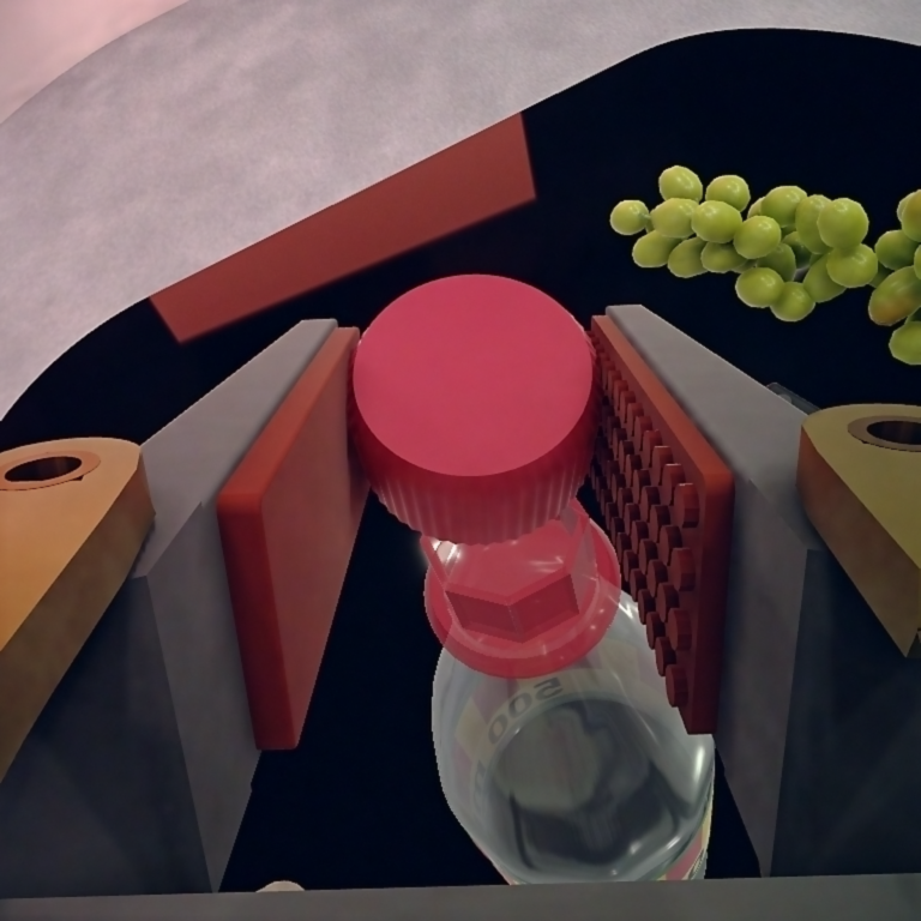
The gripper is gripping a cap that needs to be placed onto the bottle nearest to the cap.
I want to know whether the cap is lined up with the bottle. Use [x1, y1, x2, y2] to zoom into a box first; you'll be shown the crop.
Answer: [270, 230, 710, 670]
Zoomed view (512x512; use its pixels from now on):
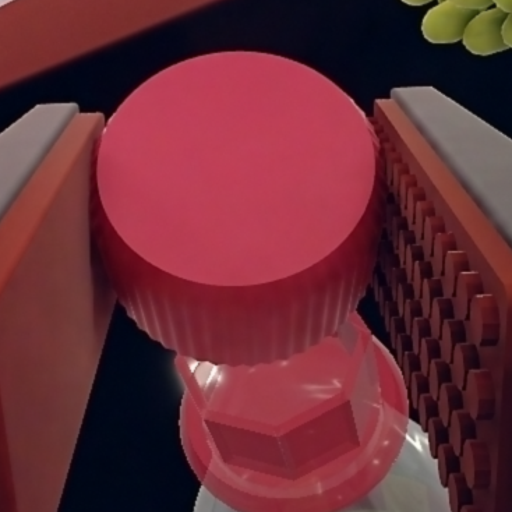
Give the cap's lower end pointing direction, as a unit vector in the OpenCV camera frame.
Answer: [0.05, 0.45, 0.89]
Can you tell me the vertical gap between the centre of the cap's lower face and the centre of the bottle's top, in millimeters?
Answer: 19.0
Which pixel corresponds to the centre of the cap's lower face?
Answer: (240, 239)
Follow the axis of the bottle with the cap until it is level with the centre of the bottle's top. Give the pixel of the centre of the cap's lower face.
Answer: (270, 331)
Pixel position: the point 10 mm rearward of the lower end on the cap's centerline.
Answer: (237, 193)
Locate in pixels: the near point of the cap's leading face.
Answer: (276, 362)
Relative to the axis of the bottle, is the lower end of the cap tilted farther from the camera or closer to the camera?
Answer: Farther
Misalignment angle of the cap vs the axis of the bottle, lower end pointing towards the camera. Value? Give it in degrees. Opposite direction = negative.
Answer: -12
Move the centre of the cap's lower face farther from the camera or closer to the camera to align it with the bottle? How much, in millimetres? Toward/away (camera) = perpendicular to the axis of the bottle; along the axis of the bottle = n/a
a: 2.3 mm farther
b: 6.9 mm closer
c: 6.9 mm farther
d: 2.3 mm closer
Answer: d
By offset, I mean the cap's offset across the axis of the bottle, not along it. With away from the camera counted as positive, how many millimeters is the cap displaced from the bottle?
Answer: 2.3 mm
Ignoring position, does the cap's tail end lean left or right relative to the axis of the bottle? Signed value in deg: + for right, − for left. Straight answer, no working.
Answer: 7
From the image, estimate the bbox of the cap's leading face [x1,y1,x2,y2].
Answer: [106, 127, 376, 367]
